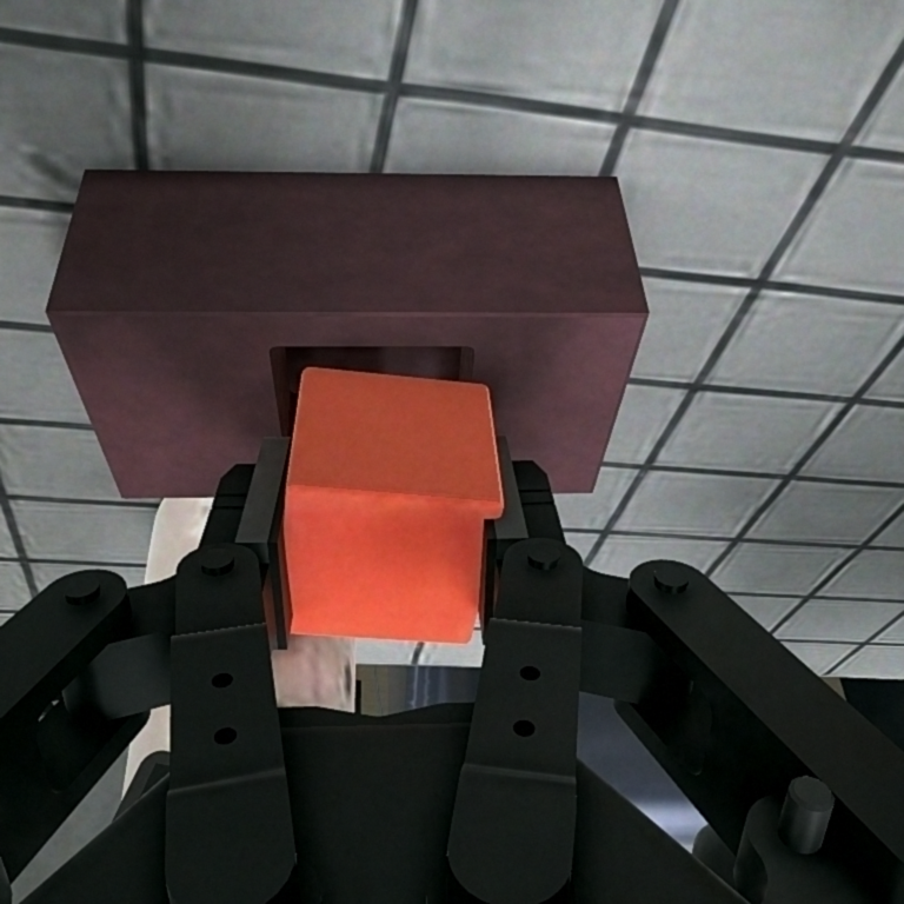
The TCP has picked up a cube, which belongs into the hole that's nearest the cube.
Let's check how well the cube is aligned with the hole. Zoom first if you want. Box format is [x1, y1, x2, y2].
[190, 180, 640, 630]
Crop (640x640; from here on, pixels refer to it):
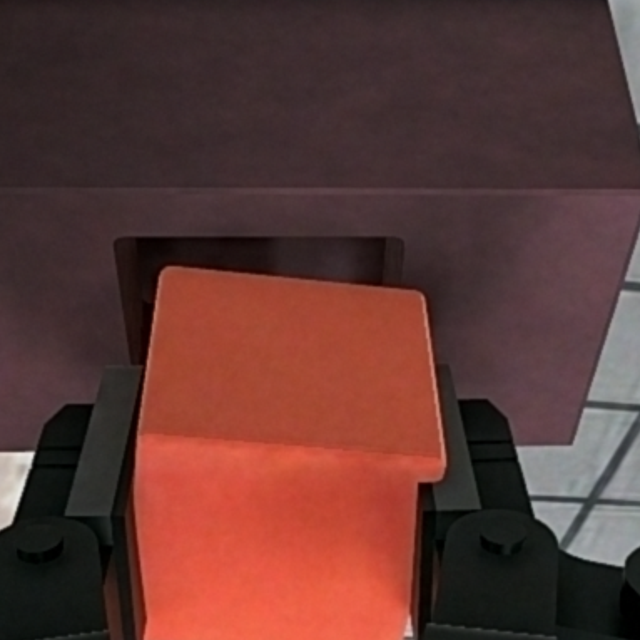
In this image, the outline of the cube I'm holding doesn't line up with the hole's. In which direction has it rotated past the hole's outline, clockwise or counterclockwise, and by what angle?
Clockwise, 6°.
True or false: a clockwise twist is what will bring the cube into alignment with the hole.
False
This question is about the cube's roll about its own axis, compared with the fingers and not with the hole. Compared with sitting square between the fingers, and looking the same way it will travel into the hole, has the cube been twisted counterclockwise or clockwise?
clockwise
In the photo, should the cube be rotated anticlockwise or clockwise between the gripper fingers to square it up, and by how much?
It should be rotated 7° anticlockwise between the fingers.
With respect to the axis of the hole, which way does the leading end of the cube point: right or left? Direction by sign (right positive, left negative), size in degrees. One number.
1
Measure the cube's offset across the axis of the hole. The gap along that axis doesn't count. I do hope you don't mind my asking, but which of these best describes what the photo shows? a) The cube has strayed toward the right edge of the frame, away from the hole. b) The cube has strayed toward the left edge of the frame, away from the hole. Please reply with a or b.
a
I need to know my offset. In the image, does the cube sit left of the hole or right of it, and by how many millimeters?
Right of it, 2.7 mm
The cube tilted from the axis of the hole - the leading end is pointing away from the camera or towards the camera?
Away
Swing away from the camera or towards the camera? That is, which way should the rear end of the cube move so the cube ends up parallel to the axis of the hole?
Away
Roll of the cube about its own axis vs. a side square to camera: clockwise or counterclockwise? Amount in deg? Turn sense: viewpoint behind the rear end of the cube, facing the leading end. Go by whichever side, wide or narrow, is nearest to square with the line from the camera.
Clockwise, 6°
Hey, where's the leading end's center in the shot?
(280, 379)
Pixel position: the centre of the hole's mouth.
(261, 329)
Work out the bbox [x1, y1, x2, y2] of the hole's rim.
[111, 236, 406, 408]
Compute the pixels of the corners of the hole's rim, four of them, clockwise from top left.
(111, 236), (406, 236), (387, 406), (137, 408)
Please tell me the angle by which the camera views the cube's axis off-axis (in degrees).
38°
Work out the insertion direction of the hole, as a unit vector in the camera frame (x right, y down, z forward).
[-0.05, -0.81, 0.59]
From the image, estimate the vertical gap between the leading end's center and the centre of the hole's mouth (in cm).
0.96 cm
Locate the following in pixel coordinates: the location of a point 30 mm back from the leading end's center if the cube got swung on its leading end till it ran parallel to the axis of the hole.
(283, 570)
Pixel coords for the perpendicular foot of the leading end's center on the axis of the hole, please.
(261, 382)
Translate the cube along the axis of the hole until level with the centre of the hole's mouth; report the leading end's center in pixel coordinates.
(280, 326)
